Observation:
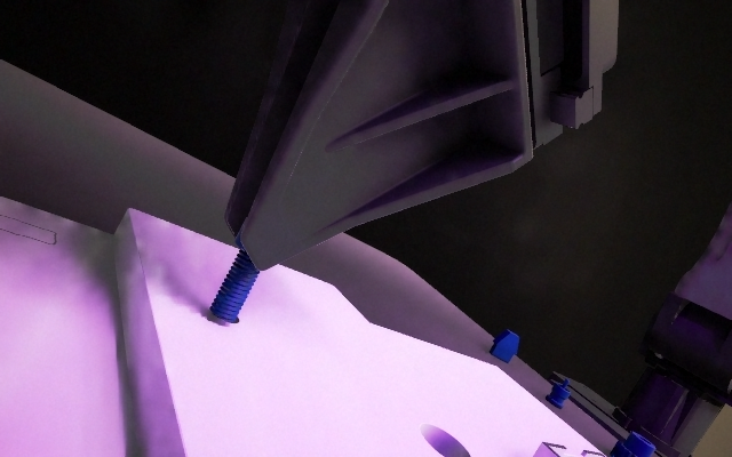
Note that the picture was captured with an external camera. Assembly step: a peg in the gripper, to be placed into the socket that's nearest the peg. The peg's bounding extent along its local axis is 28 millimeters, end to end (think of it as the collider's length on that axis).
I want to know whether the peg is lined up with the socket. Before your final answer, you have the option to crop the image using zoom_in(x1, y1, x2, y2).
zoom_in(180, 260, 300, 380)
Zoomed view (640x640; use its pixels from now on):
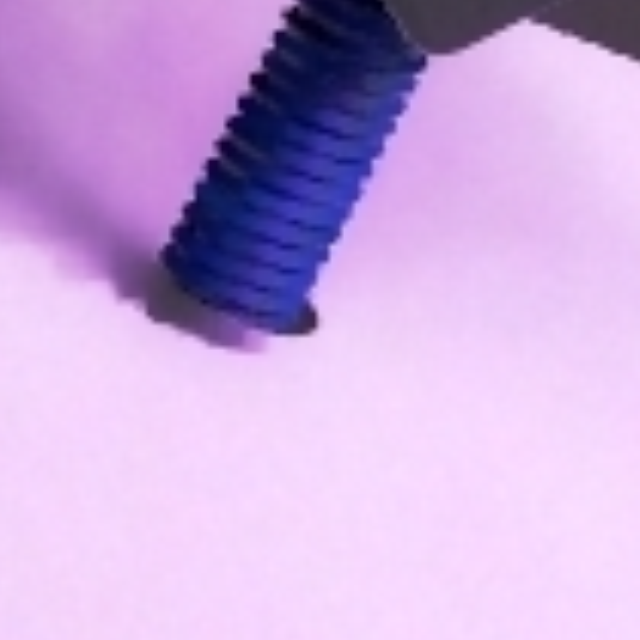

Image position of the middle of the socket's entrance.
(242, 287)

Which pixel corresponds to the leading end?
(226, 289)

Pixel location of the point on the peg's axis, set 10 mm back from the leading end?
(313, 120)

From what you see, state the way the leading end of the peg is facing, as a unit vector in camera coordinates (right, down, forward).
[-0.46, 0.89, 0.04]

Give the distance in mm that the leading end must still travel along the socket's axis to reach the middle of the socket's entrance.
1.9 mm

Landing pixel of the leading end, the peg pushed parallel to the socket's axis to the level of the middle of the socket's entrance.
(209, 321)

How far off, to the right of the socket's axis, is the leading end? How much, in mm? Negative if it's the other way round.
-0.7

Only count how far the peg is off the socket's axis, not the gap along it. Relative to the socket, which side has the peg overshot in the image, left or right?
Left

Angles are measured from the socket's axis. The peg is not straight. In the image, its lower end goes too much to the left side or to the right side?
right

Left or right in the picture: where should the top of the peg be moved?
Right

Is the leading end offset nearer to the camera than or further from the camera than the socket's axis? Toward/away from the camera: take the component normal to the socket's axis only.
Nearer
